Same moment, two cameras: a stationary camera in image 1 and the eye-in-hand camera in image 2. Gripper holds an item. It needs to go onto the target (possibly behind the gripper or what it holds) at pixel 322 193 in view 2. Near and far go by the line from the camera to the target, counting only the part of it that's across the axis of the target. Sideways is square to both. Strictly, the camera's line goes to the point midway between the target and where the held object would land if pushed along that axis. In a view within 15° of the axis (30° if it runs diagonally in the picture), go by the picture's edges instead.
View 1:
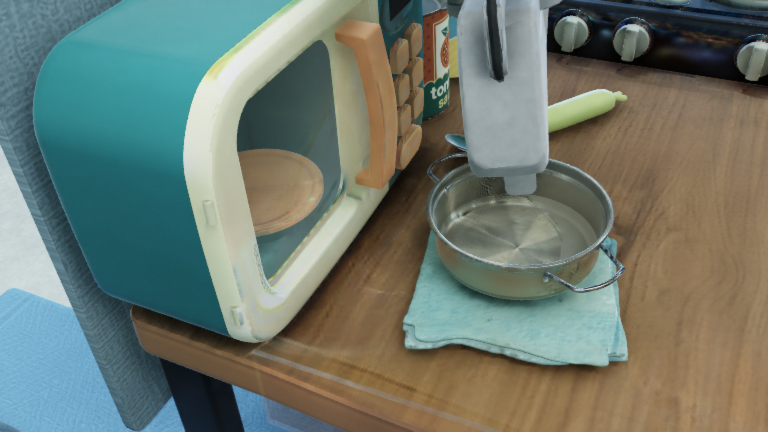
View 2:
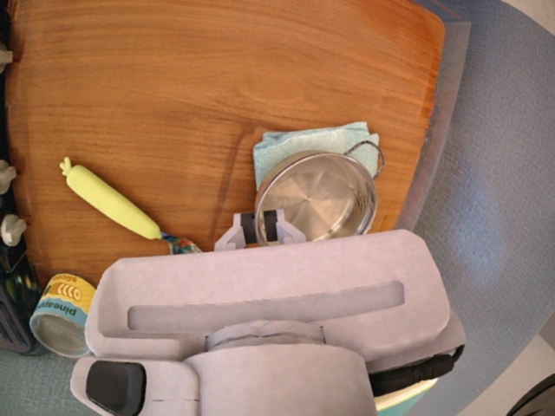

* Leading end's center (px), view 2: [306, 200]
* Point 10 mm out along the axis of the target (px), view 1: [516, 261]
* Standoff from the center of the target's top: 5.4 mm
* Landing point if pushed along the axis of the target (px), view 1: [515, 255]

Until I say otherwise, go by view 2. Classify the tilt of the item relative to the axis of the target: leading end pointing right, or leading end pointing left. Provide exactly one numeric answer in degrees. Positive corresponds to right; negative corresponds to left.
1
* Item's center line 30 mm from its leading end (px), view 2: [320, 217]
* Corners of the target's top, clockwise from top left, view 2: [255, 138], [380, 129], [368, 234], [264, 255]
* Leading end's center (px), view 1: [516, 248]
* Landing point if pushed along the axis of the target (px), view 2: [304, 197]
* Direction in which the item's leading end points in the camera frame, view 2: [-0.25, -0.46, 0.85]

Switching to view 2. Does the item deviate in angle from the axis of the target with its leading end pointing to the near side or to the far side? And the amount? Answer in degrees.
Near side, 1°
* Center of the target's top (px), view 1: [514, 274]

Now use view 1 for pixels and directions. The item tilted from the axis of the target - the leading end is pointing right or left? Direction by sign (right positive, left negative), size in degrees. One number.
1
